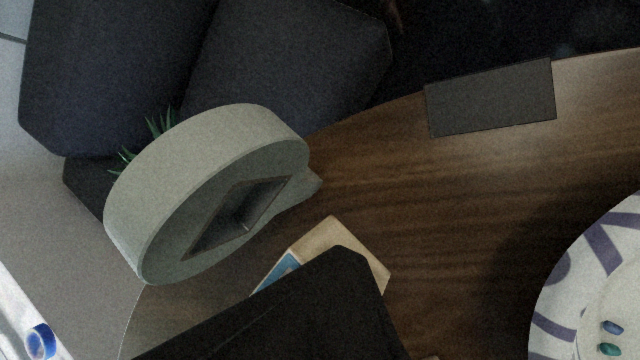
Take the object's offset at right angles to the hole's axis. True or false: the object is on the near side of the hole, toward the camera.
False
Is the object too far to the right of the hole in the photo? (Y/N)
Y
